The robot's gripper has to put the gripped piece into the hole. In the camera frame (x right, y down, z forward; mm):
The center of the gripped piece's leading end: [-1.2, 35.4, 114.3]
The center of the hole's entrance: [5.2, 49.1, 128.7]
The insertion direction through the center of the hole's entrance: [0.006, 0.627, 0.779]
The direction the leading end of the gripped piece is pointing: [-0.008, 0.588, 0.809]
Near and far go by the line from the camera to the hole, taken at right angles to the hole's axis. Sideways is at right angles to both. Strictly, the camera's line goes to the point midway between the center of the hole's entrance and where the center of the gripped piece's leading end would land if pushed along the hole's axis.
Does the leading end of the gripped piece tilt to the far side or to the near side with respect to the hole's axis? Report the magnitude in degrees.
Far side, 3°
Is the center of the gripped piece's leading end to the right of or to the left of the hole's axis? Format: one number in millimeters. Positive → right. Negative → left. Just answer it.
-6.3
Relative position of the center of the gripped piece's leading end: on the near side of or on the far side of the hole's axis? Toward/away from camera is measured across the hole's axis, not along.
Far side
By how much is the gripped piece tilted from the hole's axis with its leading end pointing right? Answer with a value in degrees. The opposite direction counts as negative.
-1
